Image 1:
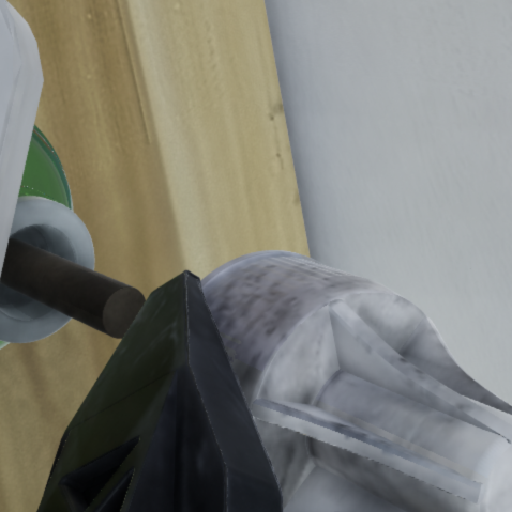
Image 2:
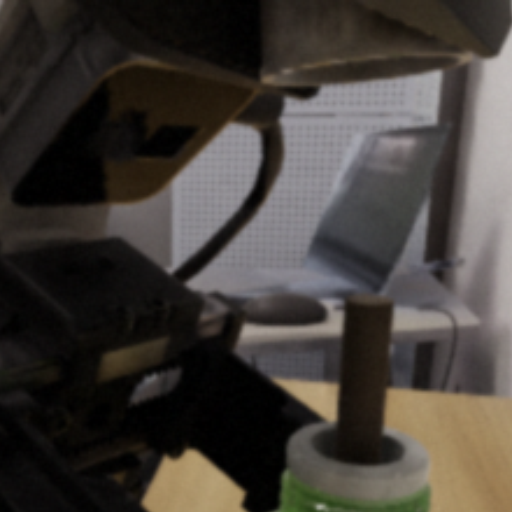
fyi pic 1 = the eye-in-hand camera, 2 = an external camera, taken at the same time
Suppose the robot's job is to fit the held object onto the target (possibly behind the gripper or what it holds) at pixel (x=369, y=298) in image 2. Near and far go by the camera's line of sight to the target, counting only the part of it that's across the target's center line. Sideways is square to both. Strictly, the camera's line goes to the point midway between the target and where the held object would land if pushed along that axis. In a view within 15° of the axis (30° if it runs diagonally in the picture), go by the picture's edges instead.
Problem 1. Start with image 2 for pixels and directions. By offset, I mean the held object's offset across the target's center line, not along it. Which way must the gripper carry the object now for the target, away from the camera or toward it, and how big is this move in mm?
Toward the camera, 3.0 mm.
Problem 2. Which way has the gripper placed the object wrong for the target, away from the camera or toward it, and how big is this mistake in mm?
Away from the camera, 3.0 mm.
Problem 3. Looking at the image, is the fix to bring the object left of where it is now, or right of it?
The fix is to bring it right.
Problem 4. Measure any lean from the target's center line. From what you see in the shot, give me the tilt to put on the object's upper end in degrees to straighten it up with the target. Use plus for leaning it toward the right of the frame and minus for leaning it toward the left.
5°
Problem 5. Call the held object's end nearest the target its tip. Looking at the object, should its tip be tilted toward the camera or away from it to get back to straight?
away
